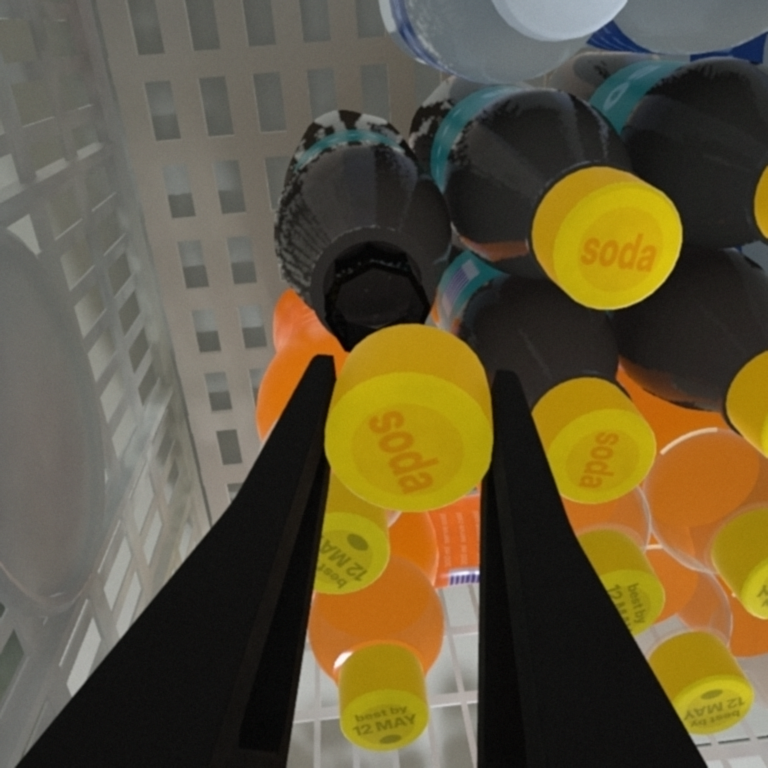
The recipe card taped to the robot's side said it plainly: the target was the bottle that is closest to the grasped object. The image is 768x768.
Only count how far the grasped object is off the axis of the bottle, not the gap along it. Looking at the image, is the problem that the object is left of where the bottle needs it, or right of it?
It's right of it.

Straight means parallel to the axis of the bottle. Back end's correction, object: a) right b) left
a

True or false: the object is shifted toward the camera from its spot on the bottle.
False
